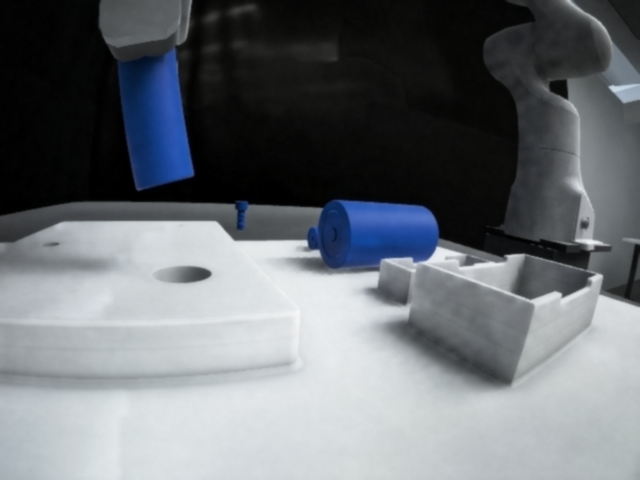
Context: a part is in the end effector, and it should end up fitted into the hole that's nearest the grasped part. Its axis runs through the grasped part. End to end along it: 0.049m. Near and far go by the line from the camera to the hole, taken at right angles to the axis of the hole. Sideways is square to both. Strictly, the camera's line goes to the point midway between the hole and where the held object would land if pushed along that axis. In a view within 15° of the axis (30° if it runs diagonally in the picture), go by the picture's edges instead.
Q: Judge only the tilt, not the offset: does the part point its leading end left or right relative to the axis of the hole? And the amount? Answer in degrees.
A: right, 15°
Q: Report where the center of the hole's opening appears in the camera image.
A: [181, 273]
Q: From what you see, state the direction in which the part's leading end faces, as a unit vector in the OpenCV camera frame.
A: [0.16, 0.95, 0.28]
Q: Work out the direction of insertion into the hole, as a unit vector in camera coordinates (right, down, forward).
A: [-0.07, 0.98, 0.17]
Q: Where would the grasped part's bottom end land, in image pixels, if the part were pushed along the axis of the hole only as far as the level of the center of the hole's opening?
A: [165, 273]
